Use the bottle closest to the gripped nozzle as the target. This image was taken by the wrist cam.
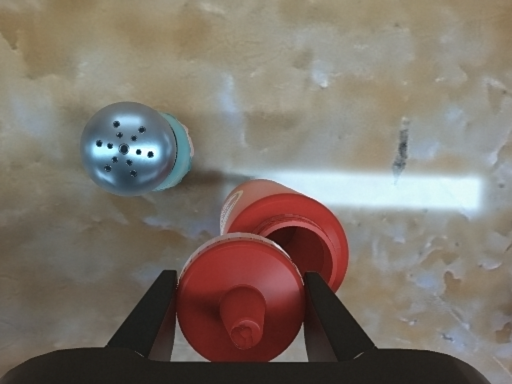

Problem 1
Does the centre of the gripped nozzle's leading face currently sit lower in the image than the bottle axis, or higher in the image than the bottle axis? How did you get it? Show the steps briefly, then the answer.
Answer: Leading end at (239, 292), bottle at (292, 266)
Gap along the axis ≈ 7.2 mm
Pushed straight on, it lands at (238, 286)
Its miss has a component of 19.3 px toward the bottom of the picture
Scale that way ≈ 2.97 px/mm
Offset = 19.3 / 2.97 = 6.5 mm
Final answer: Lower
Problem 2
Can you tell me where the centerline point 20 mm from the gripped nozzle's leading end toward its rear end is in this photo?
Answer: (242, 312)
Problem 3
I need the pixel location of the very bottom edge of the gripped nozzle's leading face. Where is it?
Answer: (239, 351)
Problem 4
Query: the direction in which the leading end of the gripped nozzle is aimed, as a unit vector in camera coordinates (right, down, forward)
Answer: [-0.08, -0.08, 0.99]
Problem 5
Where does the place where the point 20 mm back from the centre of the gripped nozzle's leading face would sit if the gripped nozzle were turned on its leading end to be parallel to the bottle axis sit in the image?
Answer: (242, 311)
